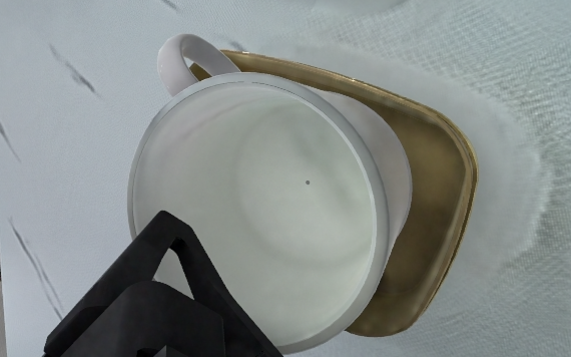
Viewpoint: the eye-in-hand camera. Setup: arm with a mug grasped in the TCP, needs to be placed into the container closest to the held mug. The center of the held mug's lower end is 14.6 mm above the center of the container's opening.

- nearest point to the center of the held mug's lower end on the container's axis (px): (263, 178)

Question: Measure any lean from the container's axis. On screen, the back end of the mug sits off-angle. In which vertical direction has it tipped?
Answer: Down
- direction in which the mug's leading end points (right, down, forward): [0.49, 0.01, 0.87]

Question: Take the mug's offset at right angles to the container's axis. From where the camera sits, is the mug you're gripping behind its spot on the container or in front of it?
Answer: In front

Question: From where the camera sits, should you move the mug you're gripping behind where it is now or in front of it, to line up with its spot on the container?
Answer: Behind
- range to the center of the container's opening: 25.5 cm
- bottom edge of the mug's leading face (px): (336, 272)
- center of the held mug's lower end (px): (312, 180)

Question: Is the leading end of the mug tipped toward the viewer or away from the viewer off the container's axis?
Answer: away

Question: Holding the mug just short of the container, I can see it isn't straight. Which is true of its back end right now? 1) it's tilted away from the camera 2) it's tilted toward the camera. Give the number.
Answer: 2
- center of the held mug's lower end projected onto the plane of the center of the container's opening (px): (325, 177)
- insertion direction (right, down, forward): [0.66, 0.00, 0.75]
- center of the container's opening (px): (278, 176)
